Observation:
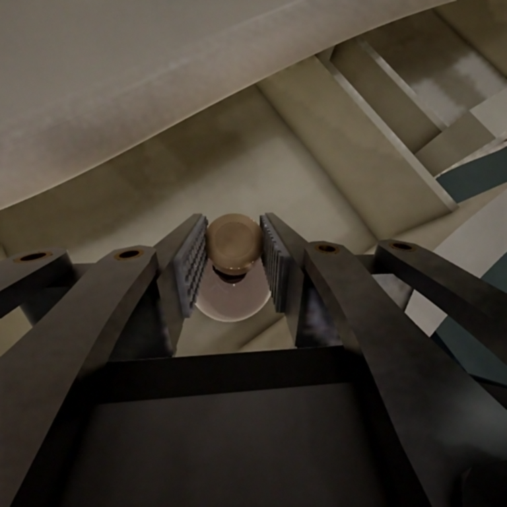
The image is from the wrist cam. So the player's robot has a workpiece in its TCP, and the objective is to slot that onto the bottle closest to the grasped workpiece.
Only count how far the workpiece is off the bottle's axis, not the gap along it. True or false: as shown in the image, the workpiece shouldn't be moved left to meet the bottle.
False

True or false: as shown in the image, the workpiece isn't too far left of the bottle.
True

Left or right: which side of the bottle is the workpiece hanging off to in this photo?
right

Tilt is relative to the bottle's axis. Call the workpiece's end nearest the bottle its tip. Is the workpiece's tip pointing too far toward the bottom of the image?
Yes

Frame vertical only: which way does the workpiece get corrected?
Toward the bottom

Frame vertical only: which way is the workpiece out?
Toward the top

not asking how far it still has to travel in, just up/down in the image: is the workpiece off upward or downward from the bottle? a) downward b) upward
b
